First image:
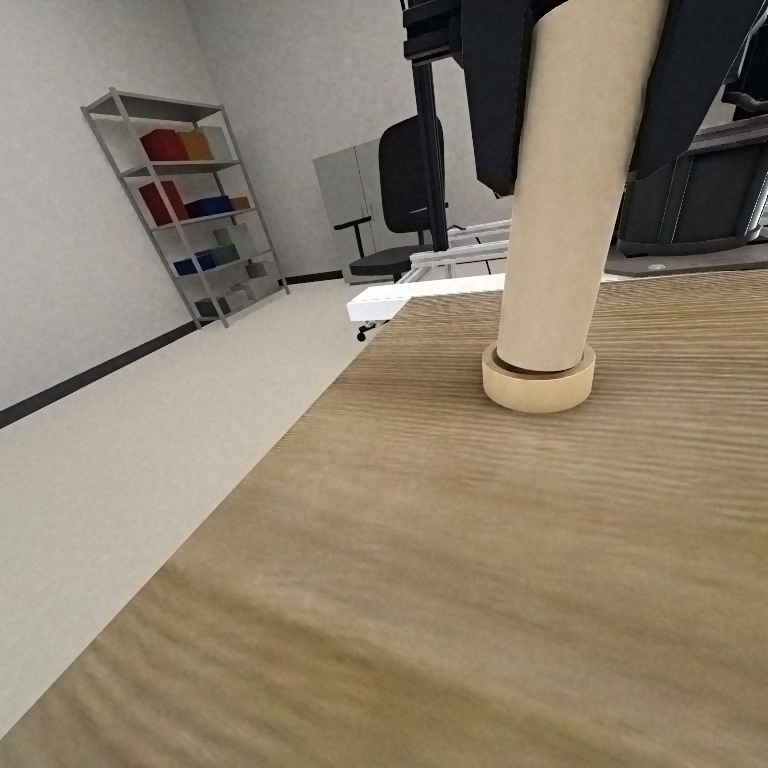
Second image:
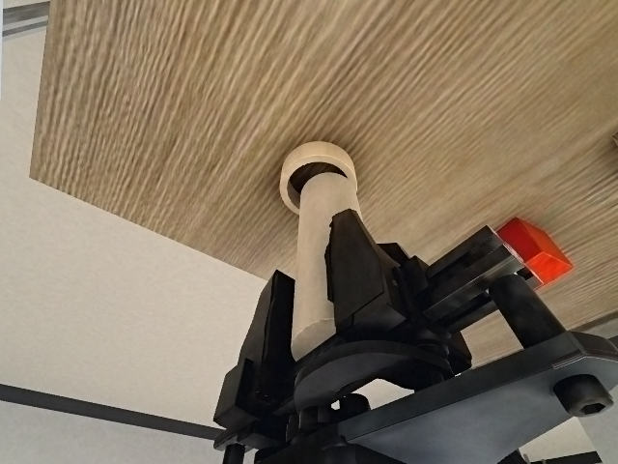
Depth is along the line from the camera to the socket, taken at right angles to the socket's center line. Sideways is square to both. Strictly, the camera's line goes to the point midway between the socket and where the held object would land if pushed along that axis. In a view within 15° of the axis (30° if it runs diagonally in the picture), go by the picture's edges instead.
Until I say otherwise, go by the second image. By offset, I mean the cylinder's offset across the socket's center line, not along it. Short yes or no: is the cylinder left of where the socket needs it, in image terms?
No
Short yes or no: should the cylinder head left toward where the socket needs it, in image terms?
Yes
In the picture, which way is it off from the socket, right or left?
right
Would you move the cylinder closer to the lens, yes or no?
Yes
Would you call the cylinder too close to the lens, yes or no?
No
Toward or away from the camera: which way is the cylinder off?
Away from the camera
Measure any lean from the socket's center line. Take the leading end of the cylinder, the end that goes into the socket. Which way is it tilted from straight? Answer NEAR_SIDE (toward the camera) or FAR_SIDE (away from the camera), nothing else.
FAR_SIDE
